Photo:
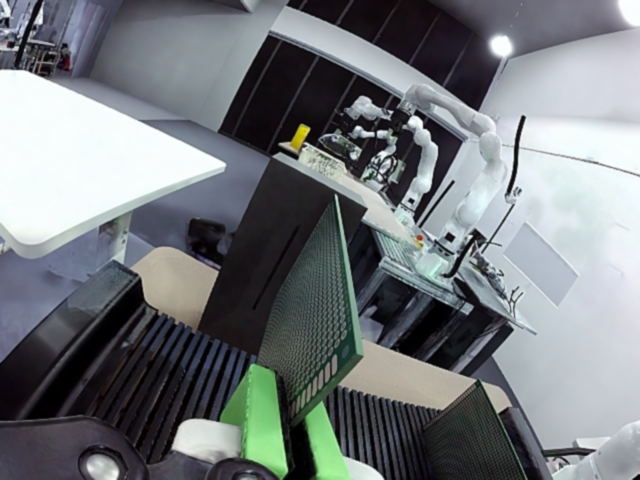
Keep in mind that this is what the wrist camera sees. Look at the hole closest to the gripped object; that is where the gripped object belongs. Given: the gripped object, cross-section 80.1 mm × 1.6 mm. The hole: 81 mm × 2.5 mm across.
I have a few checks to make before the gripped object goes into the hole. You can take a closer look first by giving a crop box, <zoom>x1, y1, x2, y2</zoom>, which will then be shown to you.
<zoom>140, 80, 480, 420</zoom>
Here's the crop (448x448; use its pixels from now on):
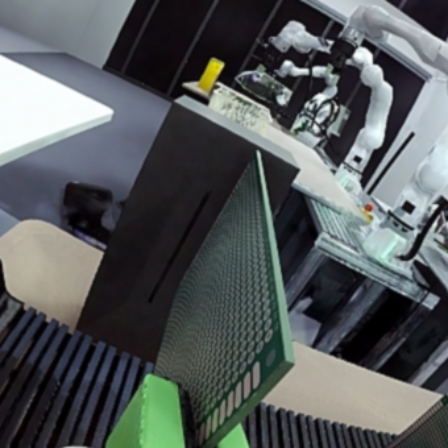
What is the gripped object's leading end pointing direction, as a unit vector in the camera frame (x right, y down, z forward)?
[0.02, -0.37, 0.93]
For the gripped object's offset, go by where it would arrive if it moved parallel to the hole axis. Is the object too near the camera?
Yes
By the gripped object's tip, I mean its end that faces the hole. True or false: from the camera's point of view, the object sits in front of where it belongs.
True
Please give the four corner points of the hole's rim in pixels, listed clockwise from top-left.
(208, 188), (212, 190), (151, 303), (147, 301)
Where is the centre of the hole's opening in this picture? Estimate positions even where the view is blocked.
(176, 251)
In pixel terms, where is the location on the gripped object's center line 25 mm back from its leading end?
(209, 252)
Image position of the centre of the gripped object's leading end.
(214, 226)
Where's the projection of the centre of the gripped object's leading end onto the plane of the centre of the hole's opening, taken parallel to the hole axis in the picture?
(217, 207)
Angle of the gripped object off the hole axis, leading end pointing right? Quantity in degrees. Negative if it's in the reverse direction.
0.9
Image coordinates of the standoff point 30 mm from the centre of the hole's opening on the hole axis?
(167, 281)
